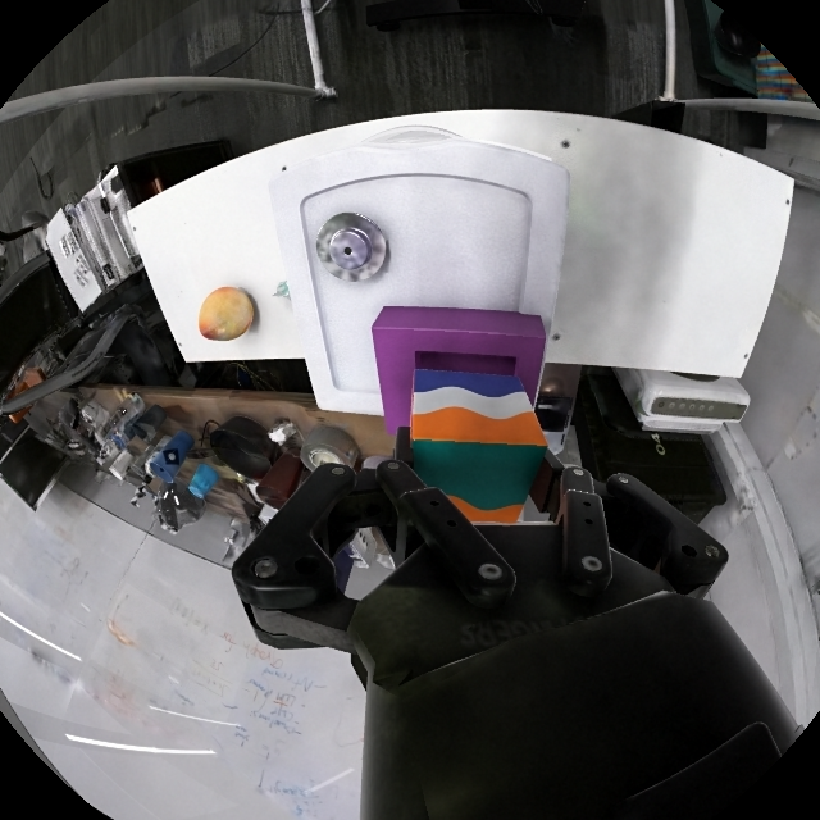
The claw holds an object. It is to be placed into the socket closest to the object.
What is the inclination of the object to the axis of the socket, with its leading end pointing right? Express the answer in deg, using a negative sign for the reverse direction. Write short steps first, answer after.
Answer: Leading end at [460, 415]
50 mm back along its center line: [469, 480]
If it were straight, that would be at [450, 486]
The difference has a component of 17.8 px right
At about 2.16 px/mm, that's 17.8 / 2.16 = 8.2 mm
Its rear end leans asin(8.2 / 50) = 9° that way, so its leading end points left
Answer: -9
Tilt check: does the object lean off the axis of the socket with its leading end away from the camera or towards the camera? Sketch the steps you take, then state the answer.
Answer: Leading end at [460, 415]
50 mm back along its center line: [469, 480]
If it were straight, that would be at [450, 486]
The difference has a component of 7.2 px towards the camera
At about 1.29 px/mm, that's 7.2 / 1.29 = 5.6 mm
Its rear end leans asin(5.6 / 50) = 6° that way, so its leading end points away from the camera
Answer: Away
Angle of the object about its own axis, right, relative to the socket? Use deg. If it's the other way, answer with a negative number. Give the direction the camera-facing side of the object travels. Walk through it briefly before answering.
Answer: Across its leading end, its midline runs from [410, 412] to [508, 418]
Matched to the socket, that would run from [410, 416] to [509, 413]
So it's rolled about 6° right
Answer: 6
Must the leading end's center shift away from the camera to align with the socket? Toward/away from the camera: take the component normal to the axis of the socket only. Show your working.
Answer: Leading end at [460, 415], socket at [465, 395]
Gap along the axis ≈ 27.4 mm
Pushed straight in, it lands at [464, 386]
Its miss has a component of 8.7 px towards the camera
Scale that way ≈ 1.25 px/mm
Offset = 8.7 / 1.25 = 7.0 mm
Answer: Yes
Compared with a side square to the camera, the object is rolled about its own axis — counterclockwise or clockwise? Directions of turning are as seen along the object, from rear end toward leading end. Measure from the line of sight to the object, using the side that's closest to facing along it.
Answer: Clockwise
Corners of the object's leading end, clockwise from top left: [413, 367], [519, 375], [498, 454], [408, 449]
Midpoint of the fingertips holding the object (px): [466, 445]
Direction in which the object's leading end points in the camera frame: [0.03, -0.58, 0.82]
